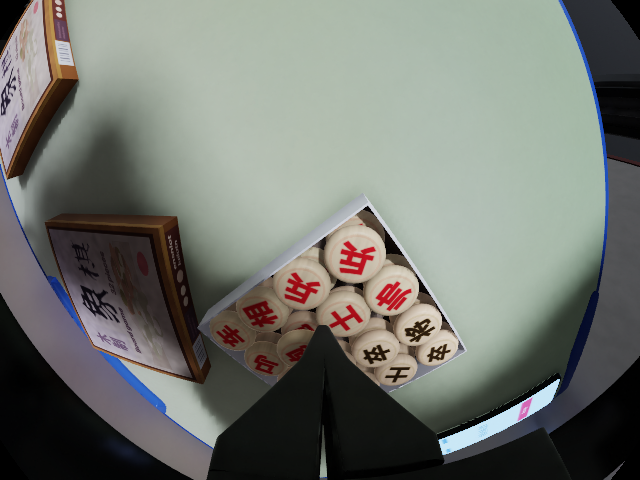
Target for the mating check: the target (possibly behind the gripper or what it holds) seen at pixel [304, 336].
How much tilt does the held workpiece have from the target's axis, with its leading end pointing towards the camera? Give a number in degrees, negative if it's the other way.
+4

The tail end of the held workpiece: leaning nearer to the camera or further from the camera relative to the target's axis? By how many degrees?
4° further

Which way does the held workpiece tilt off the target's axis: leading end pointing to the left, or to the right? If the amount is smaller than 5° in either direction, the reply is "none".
none

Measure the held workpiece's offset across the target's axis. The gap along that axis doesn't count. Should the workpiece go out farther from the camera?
Yes

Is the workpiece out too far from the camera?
No
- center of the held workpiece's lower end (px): (304, 344)
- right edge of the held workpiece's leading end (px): (328, 346)
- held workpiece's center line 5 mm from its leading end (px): (303, 351)
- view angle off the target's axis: 44°
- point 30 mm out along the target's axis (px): (299, 379)
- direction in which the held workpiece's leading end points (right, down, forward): [0.01, -0.45, 0.89]
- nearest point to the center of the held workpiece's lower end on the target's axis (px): (302, 349)
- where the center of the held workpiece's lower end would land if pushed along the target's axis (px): (305, 331)
